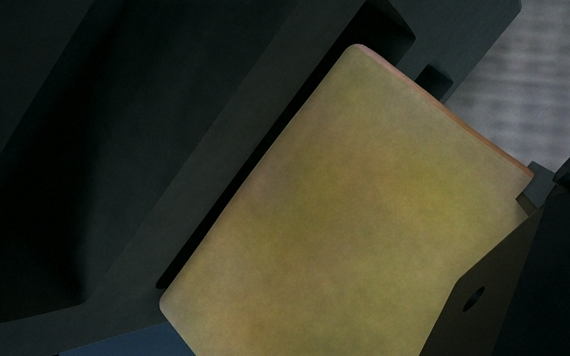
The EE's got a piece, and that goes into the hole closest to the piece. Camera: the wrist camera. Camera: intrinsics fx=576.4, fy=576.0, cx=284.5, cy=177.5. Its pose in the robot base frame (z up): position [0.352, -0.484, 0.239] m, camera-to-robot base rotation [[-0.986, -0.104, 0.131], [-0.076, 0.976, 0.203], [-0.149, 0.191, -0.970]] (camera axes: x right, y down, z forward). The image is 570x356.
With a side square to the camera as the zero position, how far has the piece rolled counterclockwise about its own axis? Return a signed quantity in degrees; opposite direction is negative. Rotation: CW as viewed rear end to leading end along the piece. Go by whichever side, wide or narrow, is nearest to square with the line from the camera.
17

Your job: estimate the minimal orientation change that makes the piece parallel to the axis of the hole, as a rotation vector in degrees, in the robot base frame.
[0, -1, 0]

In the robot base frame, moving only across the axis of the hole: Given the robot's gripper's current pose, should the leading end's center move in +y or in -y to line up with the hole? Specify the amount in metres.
-y, 0.0054 m

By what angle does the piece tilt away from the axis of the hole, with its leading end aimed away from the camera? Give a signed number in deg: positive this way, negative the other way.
1

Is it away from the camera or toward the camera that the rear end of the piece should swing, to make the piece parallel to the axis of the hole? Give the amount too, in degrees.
away, 1°

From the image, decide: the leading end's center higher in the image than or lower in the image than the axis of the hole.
lower

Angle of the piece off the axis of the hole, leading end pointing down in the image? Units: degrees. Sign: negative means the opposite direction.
0

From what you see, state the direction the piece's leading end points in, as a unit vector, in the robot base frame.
[0.78, -0.50, -0.38]

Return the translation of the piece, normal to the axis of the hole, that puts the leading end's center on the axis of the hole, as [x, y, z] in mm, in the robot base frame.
[-3.5, -5.4, -0.3]

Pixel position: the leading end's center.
(273, 182)

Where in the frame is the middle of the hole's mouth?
(290, 158)

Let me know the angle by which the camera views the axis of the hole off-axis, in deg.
68°

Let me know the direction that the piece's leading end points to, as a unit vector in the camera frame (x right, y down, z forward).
[-0.67, -0.64, 0.37]

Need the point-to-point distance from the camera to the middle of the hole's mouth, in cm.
12.7 cm

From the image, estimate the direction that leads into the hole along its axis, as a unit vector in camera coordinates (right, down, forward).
[-0.68, -0.64, 0.36]

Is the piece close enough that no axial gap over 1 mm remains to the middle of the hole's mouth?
yes

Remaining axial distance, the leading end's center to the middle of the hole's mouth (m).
0.0004 m

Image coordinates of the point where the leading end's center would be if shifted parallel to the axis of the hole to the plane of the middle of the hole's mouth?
(272, 180)

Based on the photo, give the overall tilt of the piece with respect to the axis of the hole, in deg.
1°
